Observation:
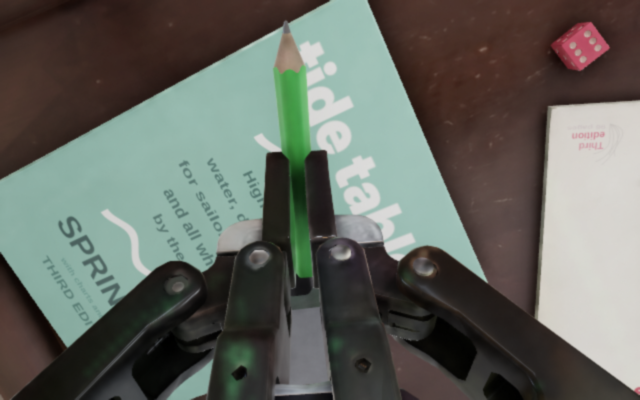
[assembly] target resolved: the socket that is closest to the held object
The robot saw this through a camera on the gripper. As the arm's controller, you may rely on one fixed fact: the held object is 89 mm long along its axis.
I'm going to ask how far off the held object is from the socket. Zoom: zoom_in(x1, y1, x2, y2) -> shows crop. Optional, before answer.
zoom_in(230, 190, 380, 340)
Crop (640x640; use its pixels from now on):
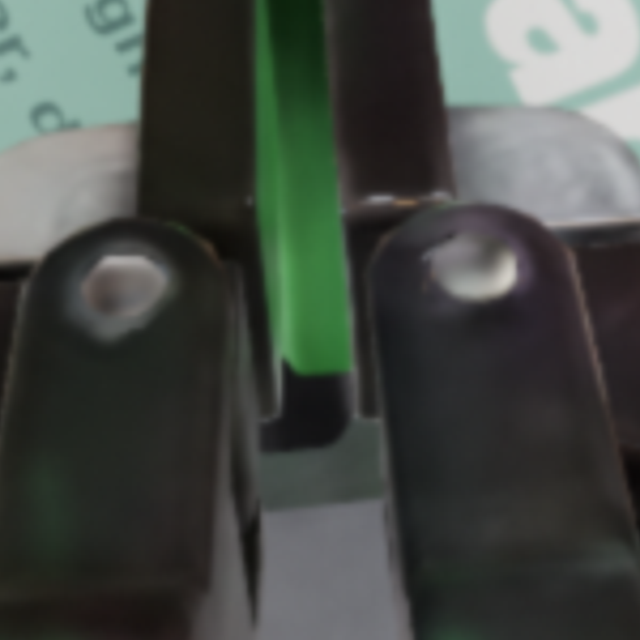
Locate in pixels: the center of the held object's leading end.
x=325, y=341
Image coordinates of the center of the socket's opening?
x=295, y=399
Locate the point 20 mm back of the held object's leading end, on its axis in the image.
x=310, y=163
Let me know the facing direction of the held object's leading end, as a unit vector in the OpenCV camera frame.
[0.04, 0.80, 0.60]
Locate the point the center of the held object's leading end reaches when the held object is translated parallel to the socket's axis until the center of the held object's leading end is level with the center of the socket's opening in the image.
x=332, y=376
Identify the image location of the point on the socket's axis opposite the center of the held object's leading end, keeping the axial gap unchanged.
x=288, y=364
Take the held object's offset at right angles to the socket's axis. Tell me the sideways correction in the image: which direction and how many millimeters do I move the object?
Left, 3.5 mm
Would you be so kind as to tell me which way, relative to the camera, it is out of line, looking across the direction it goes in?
Away from the camera
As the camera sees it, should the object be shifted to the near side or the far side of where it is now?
the near side
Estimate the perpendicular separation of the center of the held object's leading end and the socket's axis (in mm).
3.9 mm
